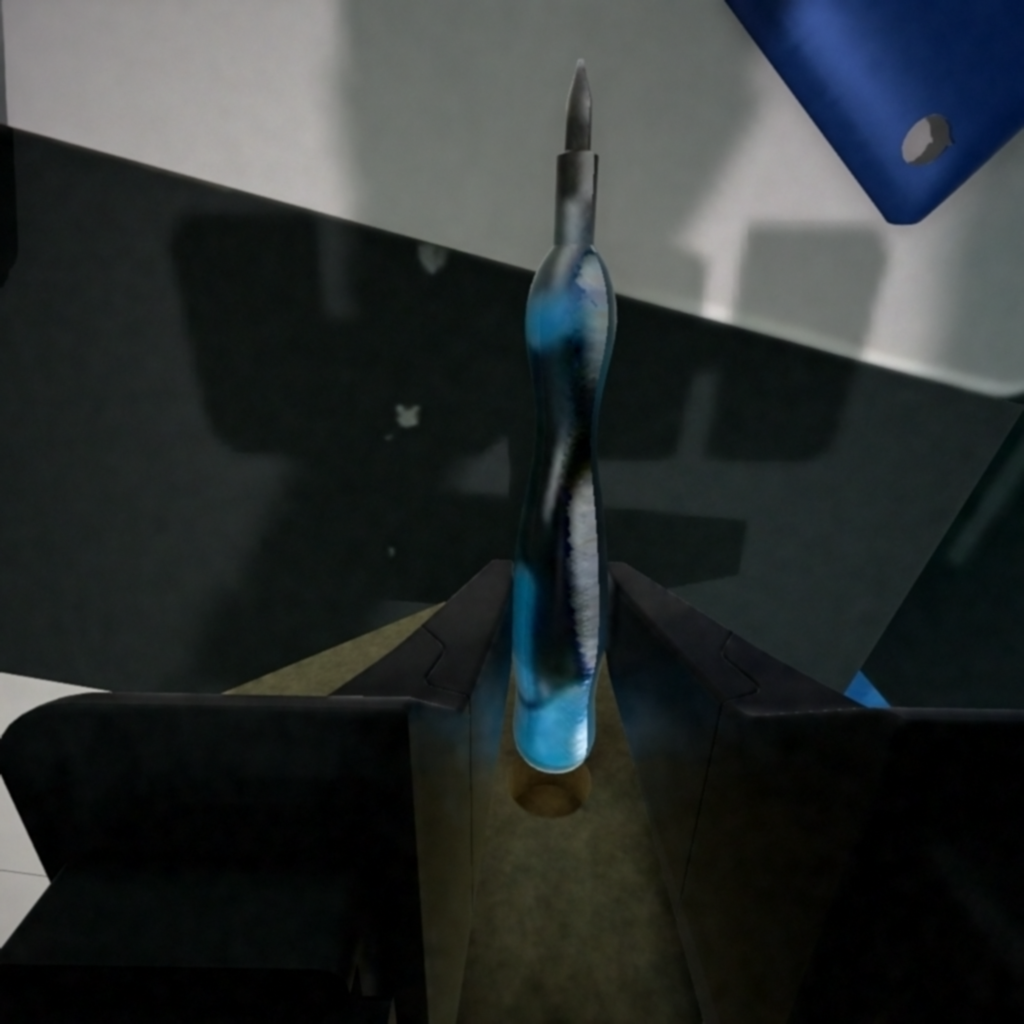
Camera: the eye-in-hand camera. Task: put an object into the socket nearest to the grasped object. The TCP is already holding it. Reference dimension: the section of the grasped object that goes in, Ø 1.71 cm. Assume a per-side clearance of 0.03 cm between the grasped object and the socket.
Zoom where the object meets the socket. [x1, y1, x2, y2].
[430, 380, 940, 890]
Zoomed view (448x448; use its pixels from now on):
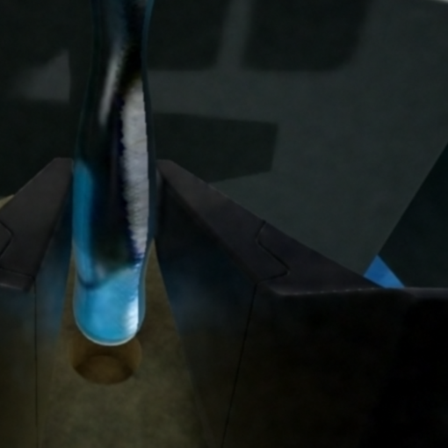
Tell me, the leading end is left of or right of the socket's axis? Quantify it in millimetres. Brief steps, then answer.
Leading end at x=107, y=326, socket at x=104, y=350
Gap along the axis ≈ 3.7 mm
Pushed straight in, it lands at x=107, y=337
Its miss has a component of 2.9 px right
Scale that way ≈ 4.13 px/mm
Offset = 2.9 / 4.13 = 0.7 mm
So: 0.7 mm right
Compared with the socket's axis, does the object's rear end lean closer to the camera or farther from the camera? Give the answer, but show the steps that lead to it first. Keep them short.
If it were straight, the object would be seen about 42° from end-on
It's seen about 46° from end-on
Its rear end leans 46 - 42 = 4° farther from the camera, so its leading end points closer to the camera
So: Farther
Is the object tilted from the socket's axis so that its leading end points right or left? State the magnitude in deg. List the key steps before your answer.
Leading end at x=107, y=326
50 mm back along its center line: x=116, y=137
If it were straight, that would be at x=112, y=145
The difference has a component of 4.6 px right
At about 4.93 px/mm, that's 4.6 / 4.93 = 0.9 mm
Its rear end leans asin(0.9 / 50) = 1° that way, so its leading end points left
So: 1° left
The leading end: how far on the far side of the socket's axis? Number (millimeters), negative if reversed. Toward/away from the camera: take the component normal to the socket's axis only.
3.8
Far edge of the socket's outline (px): x=105, y=320
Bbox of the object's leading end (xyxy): [78, 305, 137, 350]
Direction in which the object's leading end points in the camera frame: [-0.01, 0.93, 0.36]
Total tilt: 4°
